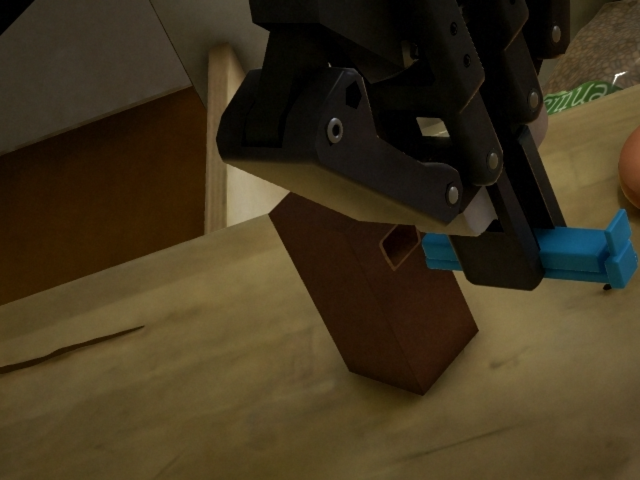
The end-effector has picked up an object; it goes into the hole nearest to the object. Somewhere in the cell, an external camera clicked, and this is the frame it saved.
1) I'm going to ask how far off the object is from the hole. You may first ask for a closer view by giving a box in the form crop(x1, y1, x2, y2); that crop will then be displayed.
crop(300, 130, 540, 370)
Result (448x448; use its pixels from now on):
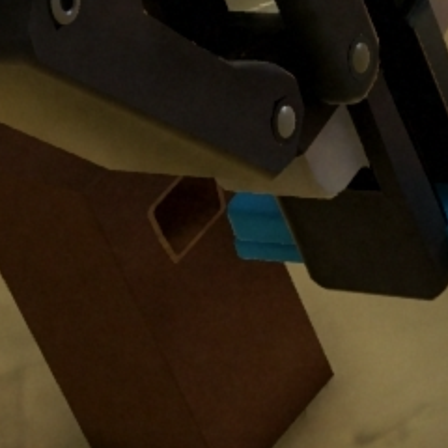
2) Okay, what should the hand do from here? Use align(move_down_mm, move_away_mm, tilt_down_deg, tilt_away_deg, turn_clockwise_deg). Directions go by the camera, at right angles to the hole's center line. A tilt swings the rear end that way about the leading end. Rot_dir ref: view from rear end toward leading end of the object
align(1.3, -3.3, 8, -7, -6)
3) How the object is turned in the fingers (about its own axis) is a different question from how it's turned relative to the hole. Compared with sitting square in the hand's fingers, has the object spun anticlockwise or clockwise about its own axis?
Clockwise
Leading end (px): [246, 212]
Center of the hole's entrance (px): [189, 207]
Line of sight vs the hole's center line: 48.7°
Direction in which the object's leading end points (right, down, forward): [-0.80, -0.06, 0.60]
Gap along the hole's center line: 8.0 mm
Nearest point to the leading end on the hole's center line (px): [230, 217]
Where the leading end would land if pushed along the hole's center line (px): [206, 202]
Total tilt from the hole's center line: 10.9°
